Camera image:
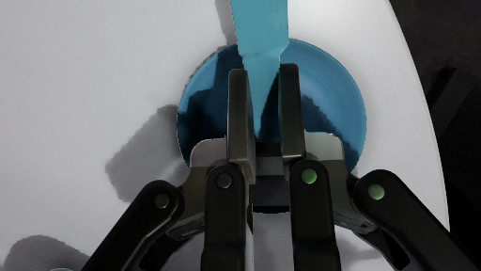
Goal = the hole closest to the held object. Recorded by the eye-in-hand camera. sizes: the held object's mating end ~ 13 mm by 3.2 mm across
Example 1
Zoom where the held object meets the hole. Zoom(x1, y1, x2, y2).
zoom(200, 50, 370, 220)
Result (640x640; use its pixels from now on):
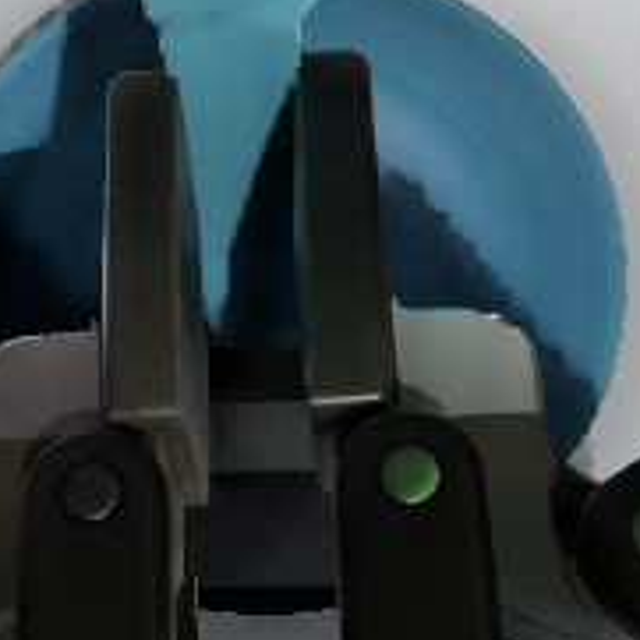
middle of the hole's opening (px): (267, 372)
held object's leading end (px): (267, 341)
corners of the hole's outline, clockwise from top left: (194, 346), (341, 341), (343, 399), (191, 404)
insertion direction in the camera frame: [0.14, 0.61, 0.78]
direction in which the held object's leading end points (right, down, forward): [0.13, 0.55, 0.82]
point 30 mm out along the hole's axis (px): (246, 216)
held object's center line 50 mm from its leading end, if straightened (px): (225, 24)
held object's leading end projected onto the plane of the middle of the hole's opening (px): (273, 392)

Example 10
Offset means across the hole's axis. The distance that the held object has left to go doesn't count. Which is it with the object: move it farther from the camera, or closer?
Move it farther from the camera, 3.2 mm.

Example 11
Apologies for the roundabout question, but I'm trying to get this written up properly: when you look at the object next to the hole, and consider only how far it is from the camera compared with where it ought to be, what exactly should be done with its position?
Move it farther from the camera

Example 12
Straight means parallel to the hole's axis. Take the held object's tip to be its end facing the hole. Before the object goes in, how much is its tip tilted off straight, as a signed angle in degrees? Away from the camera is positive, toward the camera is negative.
+4°

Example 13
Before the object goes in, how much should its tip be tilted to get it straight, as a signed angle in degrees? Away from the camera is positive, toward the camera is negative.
-4°

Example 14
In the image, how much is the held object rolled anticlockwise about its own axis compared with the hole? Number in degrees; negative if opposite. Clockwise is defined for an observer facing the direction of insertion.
-1

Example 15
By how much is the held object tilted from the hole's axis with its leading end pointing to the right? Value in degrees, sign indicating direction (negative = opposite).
0

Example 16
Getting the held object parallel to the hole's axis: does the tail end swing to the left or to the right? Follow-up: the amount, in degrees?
0°
